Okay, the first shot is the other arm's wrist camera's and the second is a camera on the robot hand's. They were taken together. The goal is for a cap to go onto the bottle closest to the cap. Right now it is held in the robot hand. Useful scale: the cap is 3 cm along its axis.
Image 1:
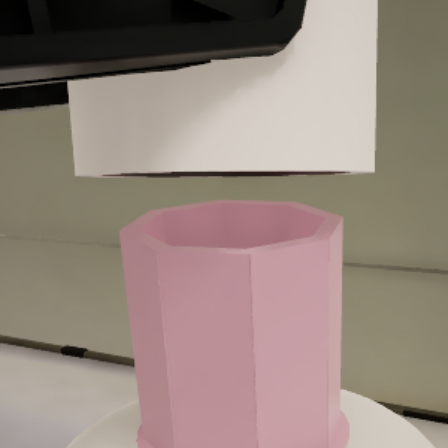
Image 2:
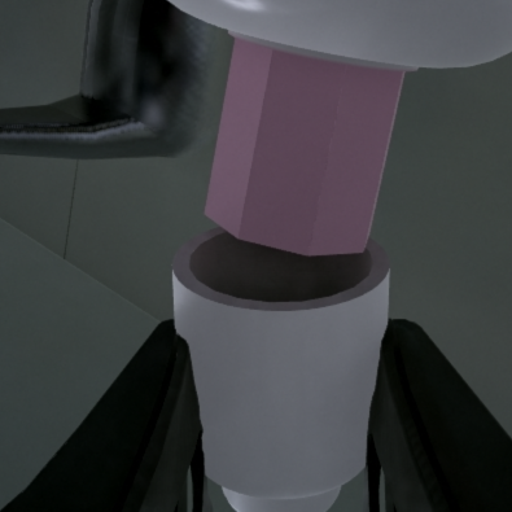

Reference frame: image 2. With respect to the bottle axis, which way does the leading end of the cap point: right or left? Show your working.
Leading end at (281, 259)
20 mm back along its center line: (281, 417)
If it were straight, that would be at (249, 423)
The difference has a component of 30.6 px right
At about 8.72 px/mm, that's 30.6 / 8.72 = 3.5 mm
Its tail end leans asin(3.5 / 20) = 10° that way, so its leading end points left
Final answer: Left
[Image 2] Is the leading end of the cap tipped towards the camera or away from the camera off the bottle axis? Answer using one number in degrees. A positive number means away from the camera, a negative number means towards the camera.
-5
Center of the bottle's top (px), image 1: (231, 223)
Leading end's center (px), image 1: (226, 174)
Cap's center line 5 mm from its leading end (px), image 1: (224, 107)
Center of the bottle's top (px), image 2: (289, 224)
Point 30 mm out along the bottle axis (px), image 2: (242, 469)
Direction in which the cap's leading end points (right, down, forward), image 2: [0.00, -0.96, -0.29]
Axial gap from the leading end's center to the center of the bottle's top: 4.0 mm
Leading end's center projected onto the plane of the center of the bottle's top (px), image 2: (287, 225)
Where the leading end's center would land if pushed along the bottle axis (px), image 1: (229, 223)
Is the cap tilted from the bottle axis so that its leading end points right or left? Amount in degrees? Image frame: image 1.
1 degree left
